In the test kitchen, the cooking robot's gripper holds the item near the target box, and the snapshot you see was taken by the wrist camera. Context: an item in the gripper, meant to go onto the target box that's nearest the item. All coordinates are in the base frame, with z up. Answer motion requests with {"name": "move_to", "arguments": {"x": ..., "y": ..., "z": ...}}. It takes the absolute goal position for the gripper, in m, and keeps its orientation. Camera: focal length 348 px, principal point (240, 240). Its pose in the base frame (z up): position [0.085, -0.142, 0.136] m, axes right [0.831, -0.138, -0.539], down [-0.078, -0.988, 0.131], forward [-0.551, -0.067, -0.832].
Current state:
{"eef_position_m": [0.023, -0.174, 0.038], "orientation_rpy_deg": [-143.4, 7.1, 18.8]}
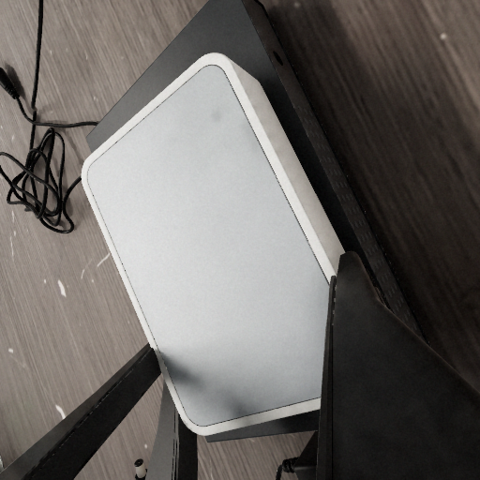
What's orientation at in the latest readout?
[-143.4, 7.1, 18.8]
